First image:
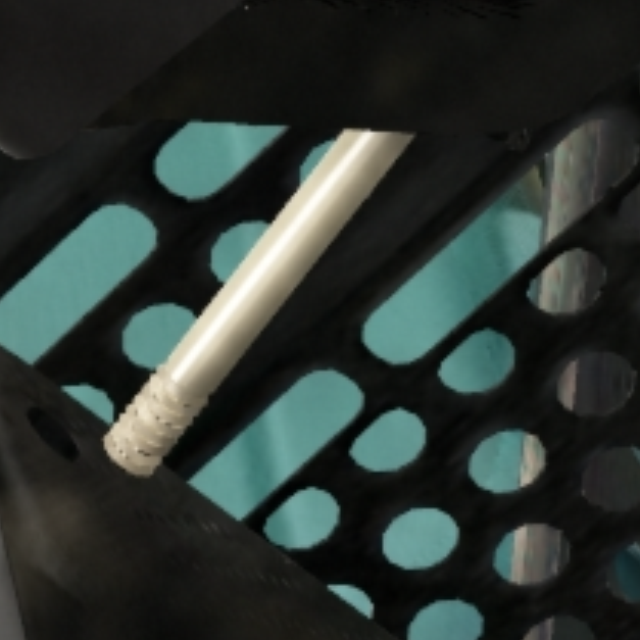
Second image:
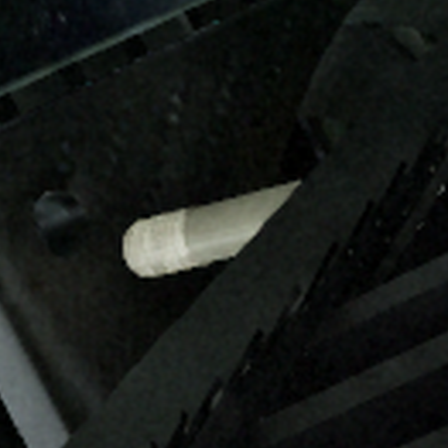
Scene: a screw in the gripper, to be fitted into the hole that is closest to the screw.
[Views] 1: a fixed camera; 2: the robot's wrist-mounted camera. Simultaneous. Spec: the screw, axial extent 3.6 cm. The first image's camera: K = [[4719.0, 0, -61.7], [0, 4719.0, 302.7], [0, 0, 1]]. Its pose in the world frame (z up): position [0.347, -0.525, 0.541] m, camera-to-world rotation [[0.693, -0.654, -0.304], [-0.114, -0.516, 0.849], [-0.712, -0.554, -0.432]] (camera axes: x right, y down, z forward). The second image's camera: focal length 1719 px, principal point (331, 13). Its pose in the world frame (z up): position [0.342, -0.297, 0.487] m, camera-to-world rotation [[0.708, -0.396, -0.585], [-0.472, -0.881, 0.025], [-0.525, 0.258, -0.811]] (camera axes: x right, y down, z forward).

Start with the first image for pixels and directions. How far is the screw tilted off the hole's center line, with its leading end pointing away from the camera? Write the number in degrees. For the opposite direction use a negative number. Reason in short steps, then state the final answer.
If it were straight, the screw would be seen about 73° from end-on
It's seen about 61° from end-on
Its rear end leans 73 - 61 = 12° nearer to the camera, so its leading end points further from the camera
=> 12
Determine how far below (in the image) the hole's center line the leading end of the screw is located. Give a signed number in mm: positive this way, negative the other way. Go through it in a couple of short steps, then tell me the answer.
Leading end at (124, 460), hole at (52, 434)
Gap along the axis ≈ 2.8 mm
Pushed straight in, it lands at (90, 491)
Its miss has a component of 67.4 px toward the bottom of the picture
Scale that way ≈ 17.42 px/mm
Offset = 67.4 / 17.42 = 3.9 mm
=> 3.9
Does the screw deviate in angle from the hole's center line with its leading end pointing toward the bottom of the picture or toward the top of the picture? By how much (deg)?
down, 9 degrees
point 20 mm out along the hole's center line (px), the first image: (301, 205)
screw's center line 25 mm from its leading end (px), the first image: (371, 143)
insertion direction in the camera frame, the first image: [-0.69, 0.65, 0.30]
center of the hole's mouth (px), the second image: (61, 224)
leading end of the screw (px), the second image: (143, 249)
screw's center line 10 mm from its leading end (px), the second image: (237, 226)
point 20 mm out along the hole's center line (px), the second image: (289, 104)
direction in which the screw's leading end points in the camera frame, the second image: [-0.61, 0.23, 0.75]
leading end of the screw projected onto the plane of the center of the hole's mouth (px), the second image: (114, 263)
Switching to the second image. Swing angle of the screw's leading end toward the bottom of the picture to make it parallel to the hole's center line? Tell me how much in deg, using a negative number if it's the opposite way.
6
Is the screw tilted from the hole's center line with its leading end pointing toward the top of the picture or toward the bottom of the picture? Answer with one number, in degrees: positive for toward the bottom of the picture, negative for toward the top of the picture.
-6
